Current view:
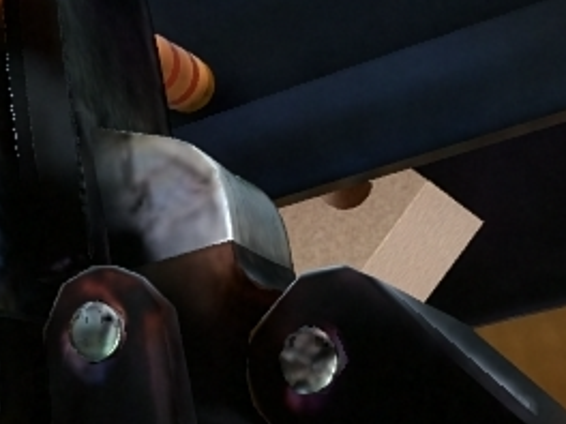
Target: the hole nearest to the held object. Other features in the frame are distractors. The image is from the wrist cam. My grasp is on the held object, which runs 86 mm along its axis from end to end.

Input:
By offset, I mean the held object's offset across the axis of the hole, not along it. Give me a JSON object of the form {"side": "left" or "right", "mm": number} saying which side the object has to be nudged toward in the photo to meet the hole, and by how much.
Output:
{"side": "right", "mm": 1.5}

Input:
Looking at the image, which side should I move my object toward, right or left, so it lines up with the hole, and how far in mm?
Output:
Right, 1.5 mm

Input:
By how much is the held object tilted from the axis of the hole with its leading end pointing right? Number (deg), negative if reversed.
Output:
1

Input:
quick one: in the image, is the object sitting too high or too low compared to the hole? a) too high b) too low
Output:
a

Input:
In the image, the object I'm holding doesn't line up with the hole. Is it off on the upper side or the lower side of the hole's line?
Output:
upper

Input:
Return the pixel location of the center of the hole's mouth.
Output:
[343, 180]

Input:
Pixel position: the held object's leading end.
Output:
[189, 86]

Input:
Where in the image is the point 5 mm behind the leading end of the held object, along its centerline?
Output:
[174, 78]

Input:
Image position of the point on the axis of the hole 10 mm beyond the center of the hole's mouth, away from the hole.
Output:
[326, 169]

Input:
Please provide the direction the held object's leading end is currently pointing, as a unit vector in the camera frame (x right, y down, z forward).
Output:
[0.47, 0.28, 0.83]

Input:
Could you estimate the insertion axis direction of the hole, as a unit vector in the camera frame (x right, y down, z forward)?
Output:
[0.46, 0.31, 0.83]

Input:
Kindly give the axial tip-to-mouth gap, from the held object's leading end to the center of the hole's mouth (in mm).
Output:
65.3 mm

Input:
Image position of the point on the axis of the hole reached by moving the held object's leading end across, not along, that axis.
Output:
[200, 91]

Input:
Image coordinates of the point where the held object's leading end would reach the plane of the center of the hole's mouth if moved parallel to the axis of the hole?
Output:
[335, 176]
